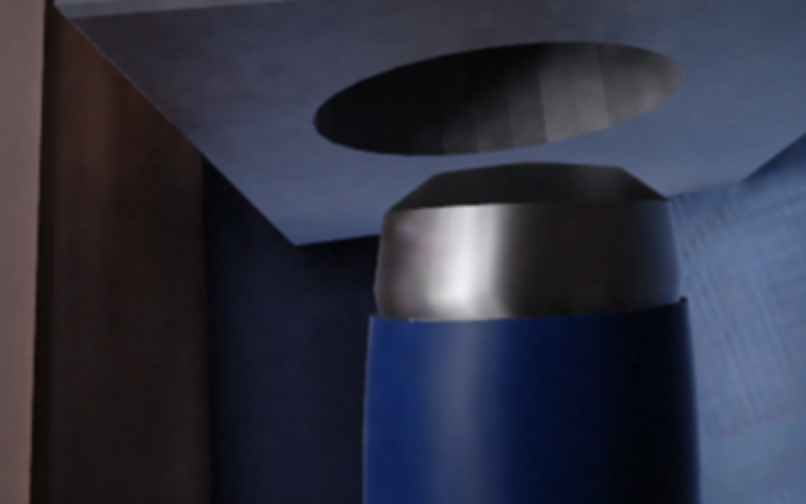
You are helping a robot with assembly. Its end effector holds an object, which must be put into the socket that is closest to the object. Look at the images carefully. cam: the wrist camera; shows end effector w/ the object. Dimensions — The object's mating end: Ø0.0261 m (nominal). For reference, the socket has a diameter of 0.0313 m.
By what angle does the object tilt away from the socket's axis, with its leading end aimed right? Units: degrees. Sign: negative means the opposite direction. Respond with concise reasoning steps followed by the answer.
Leading end at x=528, y=161
20 mm back along its center line: x=534, y=406
If it were straight, that would be at x=561, y=407
The difference has a component of 27.0 px left
At about 12.52 px/mm, that's 27.0 / 12.52 = 2.2 mm
Its rear end leans asin(2.2 / 20) = 6° that way, so its leading end points right
Answer: 6

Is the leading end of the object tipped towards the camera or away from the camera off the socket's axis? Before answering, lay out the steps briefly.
If it were straight, the object would be seen about 77° from end-on
It's seen about 86° from end-on
Its rear end leans 86 - 77 = 9° away from the camera, so its leading end points towards the camera
Answer: Towards

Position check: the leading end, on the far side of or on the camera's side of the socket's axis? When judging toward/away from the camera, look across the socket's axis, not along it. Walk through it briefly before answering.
Leading end at x=528, y=161, socket at x=504, y=107
Gap along the axis ≈ 4.6 mm
Pushed straight in, it lands at x=522, y=109
Its miss has a component of 5.0 px away from the camera
Scale that way ≈ 3.14 px/mm
Offset = 5.0 / 3.14 = 1.6 mm
Answer: Far side
